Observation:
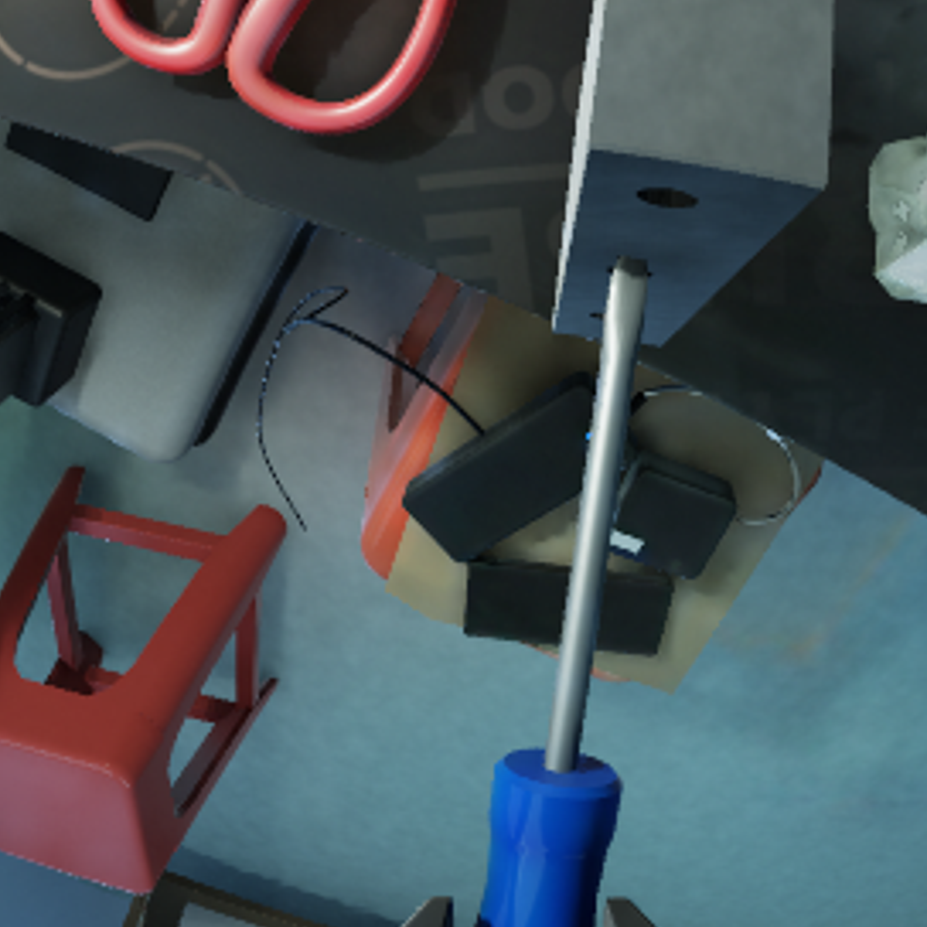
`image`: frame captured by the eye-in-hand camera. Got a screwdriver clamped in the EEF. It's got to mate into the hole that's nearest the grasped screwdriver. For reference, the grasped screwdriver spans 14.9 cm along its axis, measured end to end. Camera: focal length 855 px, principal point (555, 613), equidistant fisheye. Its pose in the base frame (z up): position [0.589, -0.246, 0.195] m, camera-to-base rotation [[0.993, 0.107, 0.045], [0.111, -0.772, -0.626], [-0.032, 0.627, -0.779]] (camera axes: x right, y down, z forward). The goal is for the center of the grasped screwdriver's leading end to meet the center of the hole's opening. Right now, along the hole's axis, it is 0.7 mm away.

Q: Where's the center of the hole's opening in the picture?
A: (629, 272)
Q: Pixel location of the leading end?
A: (632, 258)
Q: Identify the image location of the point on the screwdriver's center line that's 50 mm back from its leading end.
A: (575, 669)
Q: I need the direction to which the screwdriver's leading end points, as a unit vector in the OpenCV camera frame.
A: [0.14, -0.98, -0.15]
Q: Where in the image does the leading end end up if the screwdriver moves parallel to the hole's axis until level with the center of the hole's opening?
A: (633, 252)
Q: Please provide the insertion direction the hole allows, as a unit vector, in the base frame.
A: [0.00, 0.86, -0.51]
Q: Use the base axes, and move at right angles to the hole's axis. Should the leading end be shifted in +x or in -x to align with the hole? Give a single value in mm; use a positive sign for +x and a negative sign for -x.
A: 1
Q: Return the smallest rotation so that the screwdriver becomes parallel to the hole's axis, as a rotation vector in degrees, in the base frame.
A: [0, 1, 1]
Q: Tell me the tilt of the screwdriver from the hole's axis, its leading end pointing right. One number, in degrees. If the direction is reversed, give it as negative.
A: 1
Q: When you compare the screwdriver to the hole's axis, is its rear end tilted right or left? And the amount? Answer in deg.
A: Left, 1°
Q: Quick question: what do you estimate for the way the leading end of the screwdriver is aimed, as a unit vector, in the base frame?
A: [0.02, 0.86, -0.50]
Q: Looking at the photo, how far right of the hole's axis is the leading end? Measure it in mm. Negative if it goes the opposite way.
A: 0
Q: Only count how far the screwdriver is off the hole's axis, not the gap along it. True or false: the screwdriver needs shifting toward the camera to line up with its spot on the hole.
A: False
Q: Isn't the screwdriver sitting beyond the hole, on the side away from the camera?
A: No
